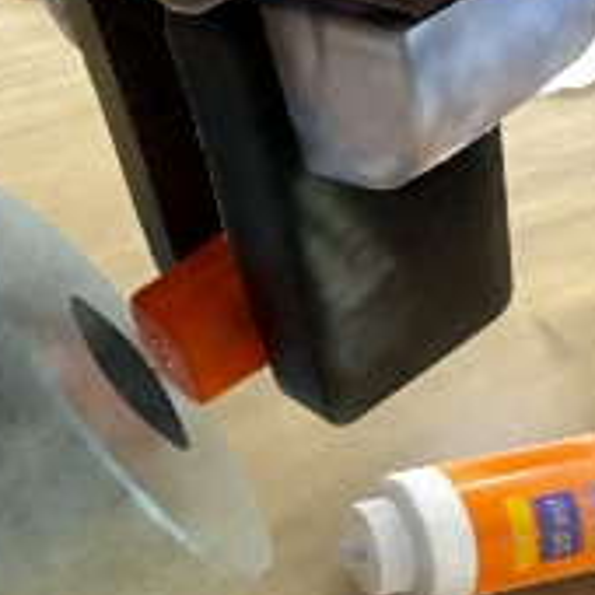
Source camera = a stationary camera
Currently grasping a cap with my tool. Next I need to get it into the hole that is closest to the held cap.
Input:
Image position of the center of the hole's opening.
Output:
(130, 371)
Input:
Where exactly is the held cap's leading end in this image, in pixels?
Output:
(162, 353)
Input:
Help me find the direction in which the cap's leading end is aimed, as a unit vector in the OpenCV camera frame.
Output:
[-0.81, 0.52, -0.26]
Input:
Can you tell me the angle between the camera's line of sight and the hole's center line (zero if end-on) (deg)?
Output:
77.4°
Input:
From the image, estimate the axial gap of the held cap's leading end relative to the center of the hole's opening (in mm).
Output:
3.2 mm
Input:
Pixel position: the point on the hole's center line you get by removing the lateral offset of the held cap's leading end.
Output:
(159, 350)
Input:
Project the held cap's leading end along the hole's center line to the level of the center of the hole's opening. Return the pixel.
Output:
(134, 375)
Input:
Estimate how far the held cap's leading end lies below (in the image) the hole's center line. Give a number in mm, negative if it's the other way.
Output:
0.4
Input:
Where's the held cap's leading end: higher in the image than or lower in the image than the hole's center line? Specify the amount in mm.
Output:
Lower, 0.4 mm
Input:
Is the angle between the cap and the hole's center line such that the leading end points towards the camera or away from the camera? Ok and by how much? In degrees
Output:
Towards, 24.4°
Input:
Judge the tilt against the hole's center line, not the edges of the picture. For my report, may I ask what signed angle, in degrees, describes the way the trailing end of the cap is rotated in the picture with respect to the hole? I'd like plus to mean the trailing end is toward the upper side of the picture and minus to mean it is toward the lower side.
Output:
-4.1°
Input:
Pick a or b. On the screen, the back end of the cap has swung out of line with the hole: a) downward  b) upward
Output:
a
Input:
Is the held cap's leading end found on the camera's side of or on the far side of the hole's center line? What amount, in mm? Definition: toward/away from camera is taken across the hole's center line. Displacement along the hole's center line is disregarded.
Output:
Far side, 0.3 mm
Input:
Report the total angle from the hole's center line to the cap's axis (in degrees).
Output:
24.7°
